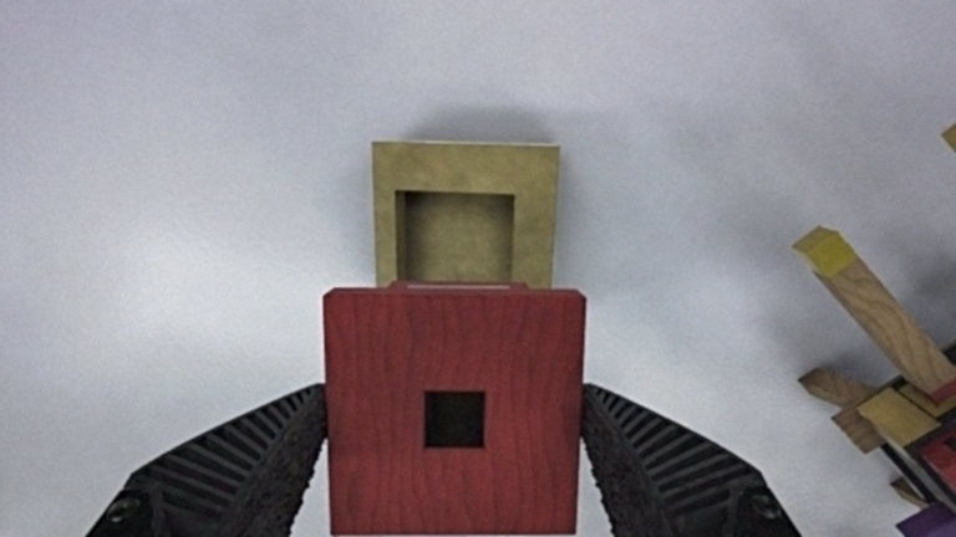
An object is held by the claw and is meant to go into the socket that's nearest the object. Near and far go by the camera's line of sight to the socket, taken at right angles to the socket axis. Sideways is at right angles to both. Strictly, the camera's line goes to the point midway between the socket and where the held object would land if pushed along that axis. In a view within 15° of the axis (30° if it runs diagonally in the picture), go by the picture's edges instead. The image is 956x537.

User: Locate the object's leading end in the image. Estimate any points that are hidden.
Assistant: [458, 346]
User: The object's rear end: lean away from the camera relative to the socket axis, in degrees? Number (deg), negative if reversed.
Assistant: -10
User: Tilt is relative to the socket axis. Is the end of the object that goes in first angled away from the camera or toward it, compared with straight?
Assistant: away
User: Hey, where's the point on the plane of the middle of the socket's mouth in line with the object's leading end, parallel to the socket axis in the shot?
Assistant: [472, 311]
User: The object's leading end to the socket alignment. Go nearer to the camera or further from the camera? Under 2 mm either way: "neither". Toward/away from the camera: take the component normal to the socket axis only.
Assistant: Nearer
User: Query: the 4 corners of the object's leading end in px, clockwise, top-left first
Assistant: [391, 280], [526, 281], [523, 409], [393, 409]
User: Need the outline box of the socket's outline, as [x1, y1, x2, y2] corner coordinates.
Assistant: [394, 189, 514, 310]
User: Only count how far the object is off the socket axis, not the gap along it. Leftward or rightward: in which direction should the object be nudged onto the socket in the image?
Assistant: Leftward
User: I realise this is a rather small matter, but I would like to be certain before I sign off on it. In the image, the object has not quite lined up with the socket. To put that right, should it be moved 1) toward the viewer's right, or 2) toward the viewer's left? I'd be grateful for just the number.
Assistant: 2
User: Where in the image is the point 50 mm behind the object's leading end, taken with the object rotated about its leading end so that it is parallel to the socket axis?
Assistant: [432, 411]
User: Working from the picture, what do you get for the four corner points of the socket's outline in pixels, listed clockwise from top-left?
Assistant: [394, 189], [514, 194], [510, 310], [397, 303]
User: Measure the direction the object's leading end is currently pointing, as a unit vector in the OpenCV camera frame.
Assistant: [-0.02, -0.14, 0.99]
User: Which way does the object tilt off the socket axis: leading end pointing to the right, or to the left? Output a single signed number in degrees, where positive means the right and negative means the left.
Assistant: -4
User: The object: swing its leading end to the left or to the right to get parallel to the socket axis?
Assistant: Right
